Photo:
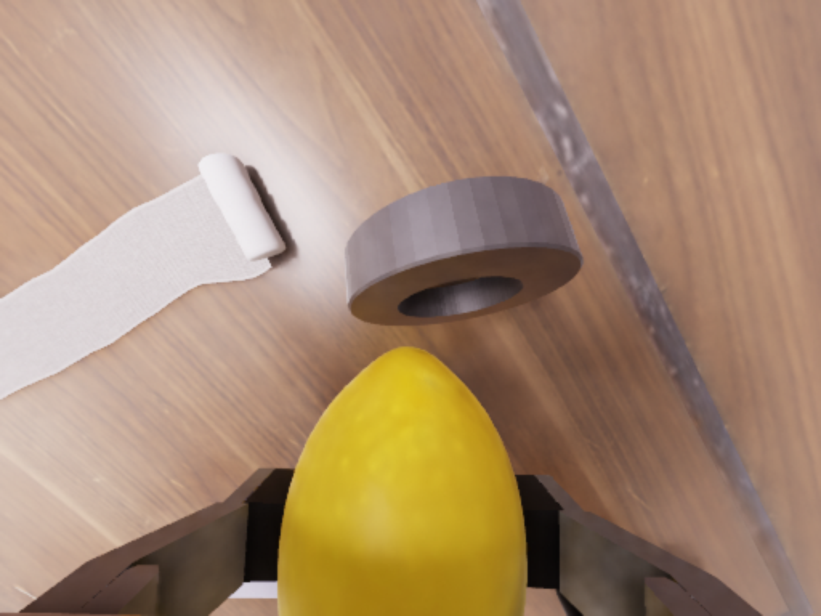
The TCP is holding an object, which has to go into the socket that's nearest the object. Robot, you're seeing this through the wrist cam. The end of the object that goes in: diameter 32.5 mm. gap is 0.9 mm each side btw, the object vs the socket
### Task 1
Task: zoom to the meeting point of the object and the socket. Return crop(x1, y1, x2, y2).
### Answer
crop(140, 156, 600, 616)
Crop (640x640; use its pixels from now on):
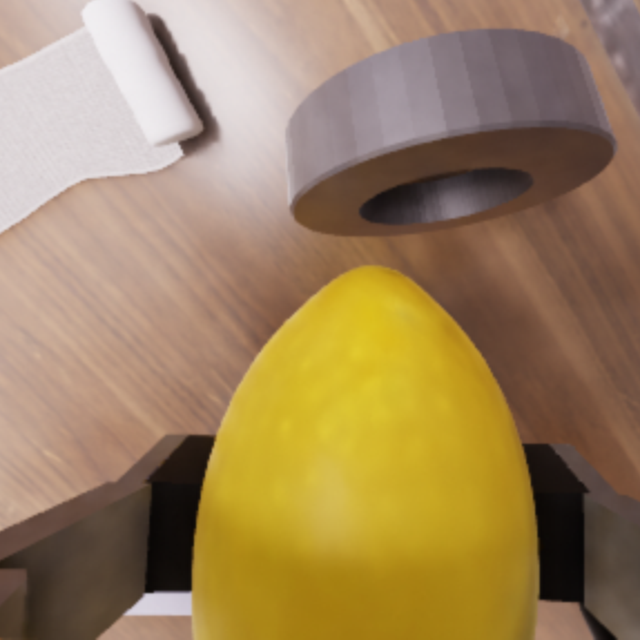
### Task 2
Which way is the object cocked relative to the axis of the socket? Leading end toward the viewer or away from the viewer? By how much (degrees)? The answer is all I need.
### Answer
toward, 11.3 deg
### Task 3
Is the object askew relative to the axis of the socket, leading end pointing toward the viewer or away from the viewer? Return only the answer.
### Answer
toward
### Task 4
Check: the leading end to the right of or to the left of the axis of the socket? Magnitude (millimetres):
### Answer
left, 15.9 mm
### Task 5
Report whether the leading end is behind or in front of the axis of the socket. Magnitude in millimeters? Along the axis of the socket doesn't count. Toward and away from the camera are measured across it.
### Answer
behind, 0.7 mm
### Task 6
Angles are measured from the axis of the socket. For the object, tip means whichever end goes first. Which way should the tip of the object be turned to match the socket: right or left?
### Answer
Left
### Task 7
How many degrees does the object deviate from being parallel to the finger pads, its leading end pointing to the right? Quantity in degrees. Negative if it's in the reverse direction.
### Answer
-0.6
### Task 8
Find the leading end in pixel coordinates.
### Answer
(373, 265)
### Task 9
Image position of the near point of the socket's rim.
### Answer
(450, 171)
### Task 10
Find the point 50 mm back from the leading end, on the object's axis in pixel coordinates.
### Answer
(368, 527)
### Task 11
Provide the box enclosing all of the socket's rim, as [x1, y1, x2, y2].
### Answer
[359, 168, 534, 224]
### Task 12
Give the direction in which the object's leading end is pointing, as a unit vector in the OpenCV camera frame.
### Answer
[0.02, -1.00, 0.05]
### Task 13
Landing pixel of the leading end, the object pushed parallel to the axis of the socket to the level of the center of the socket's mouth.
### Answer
(367, 215)
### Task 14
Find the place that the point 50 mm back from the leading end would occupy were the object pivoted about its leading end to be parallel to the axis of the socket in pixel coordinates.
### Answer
(415, 571)
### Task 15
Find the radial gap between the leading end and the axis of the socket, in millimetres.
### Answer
15.9 mm
